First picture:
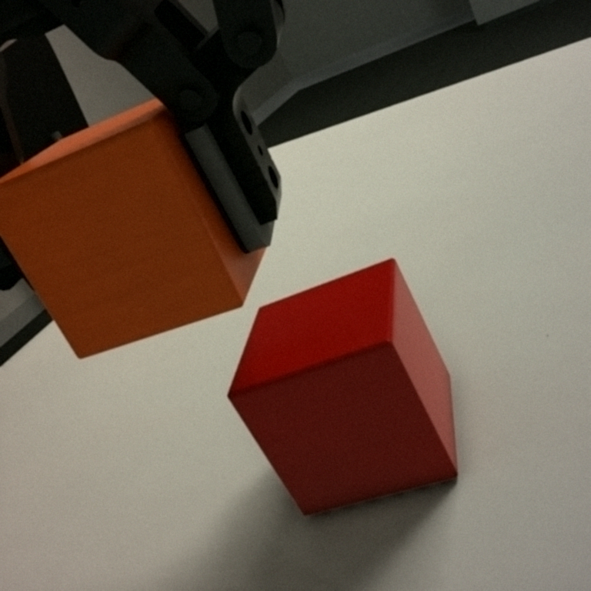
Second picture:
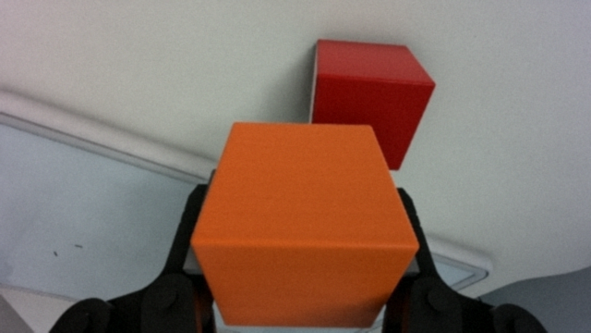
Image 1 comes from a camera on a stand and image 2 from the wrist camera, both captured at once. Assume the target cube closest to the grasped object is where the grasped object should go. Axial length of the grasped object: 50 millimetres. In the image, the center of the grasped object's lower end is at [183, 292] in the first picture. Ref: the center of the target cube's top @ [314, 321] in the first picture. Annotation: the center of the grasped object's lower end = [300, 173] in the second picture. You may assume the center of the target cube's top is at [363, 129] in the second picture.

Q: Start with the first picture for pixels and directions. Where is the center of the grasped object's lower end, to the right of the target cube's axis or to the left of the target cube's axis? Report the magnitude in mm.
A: left, 29 mm
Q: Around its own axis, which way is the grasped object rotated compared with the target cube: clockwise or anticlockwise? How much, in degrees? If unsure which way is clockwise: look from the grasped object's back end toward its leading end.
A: anticlockwise, 1.6°
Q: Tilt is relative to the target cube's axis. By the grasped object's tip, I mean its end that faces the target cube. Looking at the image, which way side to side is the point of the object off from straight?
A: Left
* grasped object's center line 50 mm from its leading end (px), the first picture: [97, 131]
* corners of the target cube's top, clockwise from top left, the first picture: [257, 306], [394, 255], [390, 340], [224, 395]
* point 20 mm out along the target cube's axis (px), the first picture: [284, 265]
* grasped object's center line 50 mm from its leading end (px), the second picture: [301, 295]
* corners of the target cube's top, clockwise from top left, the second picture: [316, 74], [437, 84], [399, 171], [307, 164]
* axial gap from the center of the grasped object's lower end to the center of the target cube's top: 27 mm
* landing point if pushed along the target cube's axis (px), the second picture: [302, 137]
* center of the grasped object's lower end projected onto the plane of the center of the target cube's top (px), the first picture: [227, 363]
